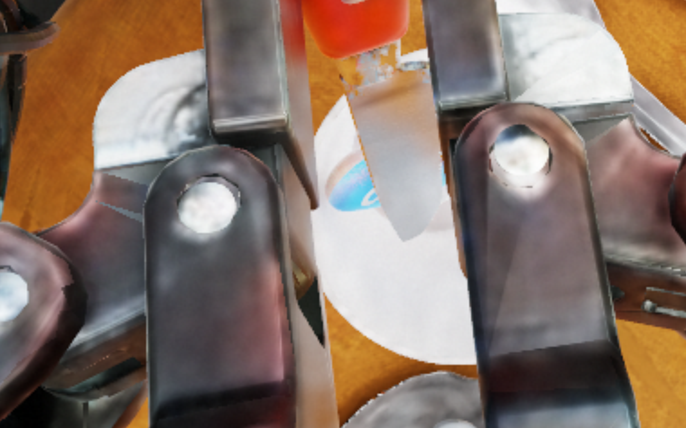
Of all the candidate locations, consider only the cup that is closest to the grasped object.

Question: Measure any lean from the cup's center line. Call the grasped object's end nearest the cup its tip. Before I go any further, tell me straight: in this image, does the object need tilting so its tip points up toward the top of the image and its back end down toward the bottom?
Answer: Yes

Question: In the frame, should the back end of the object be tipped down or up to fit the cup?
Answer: down

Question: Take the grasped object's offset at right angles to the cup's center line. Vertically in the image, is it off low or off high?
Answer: Low

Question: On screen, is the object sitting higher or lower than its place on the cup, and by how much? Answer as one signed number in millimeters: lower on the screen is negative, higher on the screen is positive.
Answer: -2.6 mm

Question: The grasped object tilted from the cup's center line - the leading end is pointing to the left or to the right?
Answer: Right

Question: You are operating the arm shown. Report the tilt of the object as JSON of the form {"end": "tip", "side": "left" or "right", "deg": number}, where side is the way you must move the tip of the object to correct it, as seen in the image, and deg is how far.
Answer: {"end": "tip", "side": "left", "deg": 4}

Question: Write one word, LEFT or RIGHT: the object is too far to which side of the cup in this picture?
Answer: LEFT

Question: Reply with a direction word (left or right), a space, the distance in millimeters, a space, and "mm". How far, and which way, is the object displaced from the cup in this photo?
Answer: left 15.1 mm
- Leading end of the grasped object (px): (410, 238)
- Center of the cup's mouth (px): (462, 207)
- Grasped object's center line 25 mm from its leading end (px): (403, 213)
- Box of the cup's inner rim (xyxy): [307, 54, 611, 356]
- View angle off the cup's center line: 9°
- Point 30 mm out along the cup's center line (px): (470, 224)
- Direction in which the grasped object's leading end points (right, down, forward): [0.00, 0.29, 0.96]

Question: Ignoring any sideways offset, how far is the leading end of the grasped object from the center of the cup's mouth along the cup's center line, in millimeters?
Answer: Unclear from nearly end-on: roughly 24 to 55 mm. A look from the side would settle it.
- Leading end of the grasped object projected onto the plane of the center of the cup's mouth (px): (407, 217)
